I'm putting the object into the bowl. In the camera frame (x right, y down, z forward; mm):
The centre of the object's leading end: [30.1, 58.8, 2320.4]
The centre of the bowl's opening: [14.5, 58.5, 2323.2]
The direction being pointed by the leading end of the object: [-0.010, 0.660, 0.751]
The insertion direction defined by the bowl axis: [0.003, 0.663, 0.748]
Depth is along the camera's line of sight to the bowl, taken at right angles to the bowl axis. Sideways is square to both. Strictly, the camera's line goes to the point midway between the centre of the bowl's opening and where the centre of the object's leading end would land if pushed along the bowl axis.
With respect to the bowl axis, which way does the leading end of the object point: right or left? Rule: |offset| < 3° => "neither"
neither
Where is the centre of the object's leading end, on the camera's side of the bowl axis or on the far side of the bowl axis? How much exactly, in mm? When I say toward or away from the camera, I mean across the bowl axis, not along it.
1.9 mm to the camera's side
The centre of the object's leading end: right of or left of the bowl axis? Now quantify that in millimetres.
15.7 mm right
